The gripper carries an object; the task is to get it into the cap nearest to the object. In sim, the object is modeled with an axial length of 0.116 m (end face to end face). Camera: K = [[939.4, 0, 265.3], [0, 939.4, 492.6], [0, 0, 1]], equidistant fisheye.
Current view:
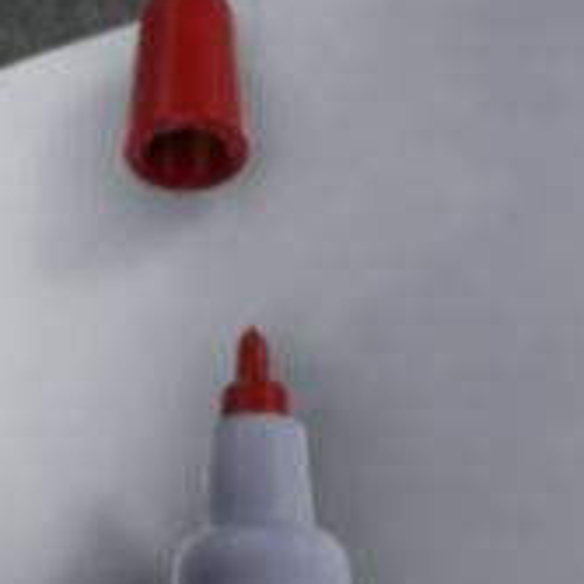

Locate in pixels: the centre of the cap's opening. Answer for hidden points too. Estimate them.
(186, 158)
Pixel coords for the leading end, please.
(251, 324)
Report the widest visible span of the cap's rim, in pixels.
91 px
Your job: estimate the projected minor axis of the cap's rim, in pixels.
54 px
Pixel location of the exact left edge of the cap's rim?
(141, 160)
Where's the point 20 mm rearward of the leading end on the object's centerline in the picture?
(258, 502)
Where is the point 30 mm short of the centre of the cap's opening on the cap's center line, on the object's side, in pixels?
(188, 367)
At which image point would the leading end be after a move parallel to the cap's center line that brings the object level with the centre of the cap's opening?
(243, 123)
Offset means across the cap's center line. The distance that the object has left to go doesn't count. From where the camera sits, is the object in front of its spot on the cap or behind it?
in front
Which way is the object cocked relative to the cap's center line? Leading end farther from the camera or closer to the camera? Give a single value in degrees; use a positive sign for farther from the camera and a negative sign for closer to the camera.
0.0
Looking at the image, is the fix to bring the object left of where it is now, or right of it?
The fix is to bring it left.
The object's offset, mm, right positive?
7 mm
